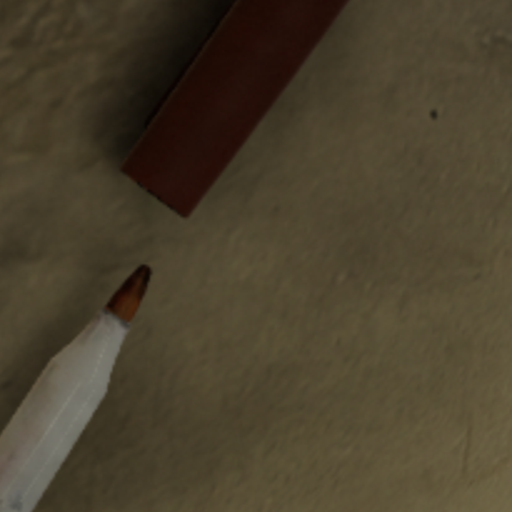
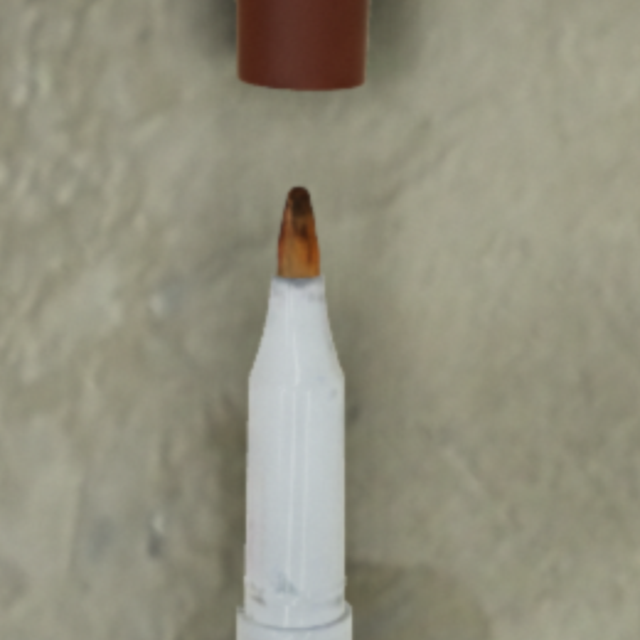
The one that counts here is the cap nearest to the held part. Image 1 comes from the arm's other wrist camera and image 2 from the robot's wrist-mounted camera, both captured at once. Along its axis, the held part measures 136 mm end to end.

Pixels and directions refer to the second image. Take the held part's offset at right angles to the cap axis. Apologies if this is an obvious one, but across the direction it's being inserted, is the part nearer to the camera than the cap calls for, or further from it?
nearer
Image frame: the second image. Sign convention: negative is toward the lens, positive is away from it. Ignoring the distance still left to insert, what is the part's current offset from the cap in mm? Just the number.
-7.3
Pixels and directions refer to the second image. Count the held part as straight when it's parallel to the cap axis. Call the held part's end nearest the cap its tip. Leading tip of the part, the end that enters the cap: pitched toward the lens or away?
Away
